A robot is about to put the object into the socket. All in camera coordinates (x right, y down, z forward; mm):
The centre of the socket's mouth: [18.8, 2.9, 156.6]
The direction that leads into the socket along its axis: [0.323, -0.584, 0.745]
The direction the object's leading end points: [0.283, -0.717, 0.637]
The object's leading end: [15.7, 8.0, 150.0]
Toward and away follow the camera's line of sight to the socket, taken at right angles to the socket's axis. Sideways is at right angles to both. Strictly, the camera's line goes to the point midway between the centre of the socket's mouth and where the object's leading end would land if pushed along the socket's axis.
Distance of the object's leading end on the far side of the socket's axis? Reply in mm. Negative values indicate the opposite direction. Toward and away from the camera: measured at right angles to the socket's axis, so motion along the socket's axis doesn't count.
0.0

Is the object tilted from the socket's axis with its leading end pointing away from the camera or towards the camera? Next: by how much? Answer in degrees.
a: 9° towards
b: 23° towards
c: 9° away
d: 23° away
a

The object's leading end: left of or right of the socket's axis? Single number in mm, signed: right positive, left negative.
-0.3

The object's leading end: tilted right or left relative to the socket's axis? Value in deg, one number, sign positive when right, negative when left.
-4
